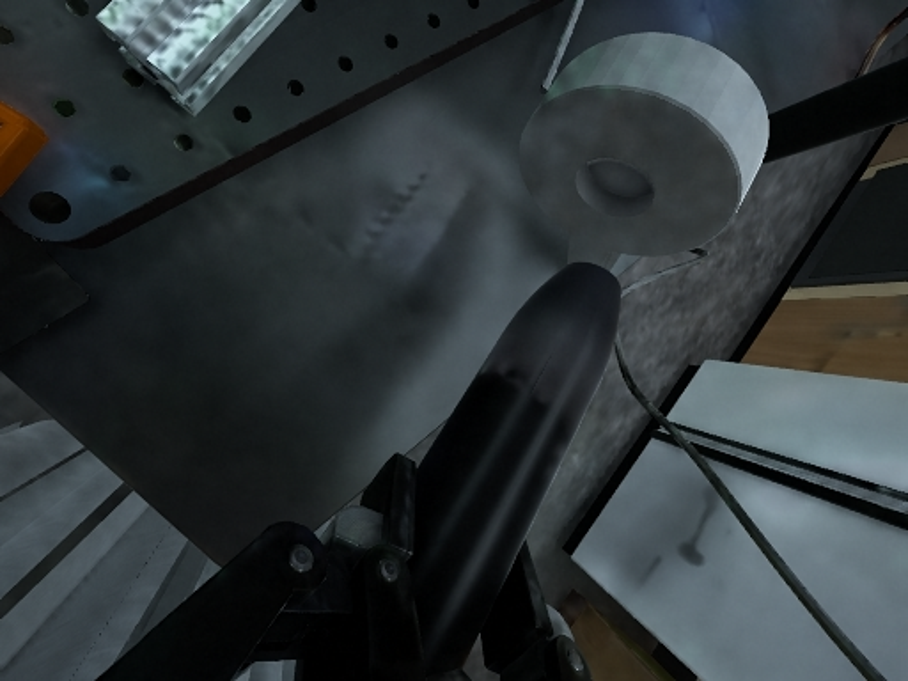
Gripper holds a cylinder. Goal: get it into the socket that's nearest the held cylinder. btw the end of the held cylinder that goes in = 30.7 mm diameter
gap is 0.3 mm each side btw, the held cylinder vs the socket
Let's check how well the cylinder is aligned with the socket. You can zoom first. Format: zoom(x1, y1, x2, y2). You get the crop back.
zoom(360, 140, 820, 600)
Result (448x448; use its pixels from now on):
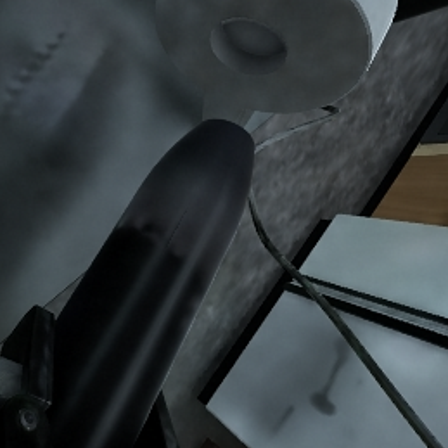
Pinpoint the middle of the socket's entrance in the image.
(246, 48)
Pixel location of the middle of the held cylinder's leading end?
(225, 138)
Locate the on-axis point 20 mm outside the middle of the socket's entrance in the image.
(223, 87)
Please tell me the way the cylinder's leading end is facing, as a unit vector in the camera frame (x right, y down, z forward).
[0.53, -0.78, 0.33]
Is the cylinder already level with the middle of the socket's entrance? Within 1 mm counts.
no
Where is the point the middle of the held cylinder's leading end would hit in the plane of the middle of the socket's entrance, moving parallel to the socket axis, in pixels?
(261, 73)
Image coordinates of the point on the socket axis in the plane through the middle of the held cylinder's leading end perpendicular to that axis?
(207, 115)
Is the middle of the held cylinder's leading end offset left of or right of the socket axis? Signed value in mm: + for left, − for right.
-10.6
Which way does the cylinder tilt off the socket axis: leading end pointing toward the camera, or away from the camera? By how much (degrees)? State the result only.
away, 10°
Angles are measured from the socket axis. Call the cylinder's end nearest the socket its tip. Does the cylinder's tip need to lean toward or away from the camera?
It needs to lean toward the camera.
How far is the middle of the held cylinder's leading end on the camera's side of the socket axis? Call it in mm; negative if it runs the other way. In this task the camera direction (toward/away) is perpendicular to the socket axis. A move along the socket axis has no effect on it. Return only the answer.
-10.2
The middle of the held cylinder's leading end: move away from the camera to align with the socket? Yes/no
no
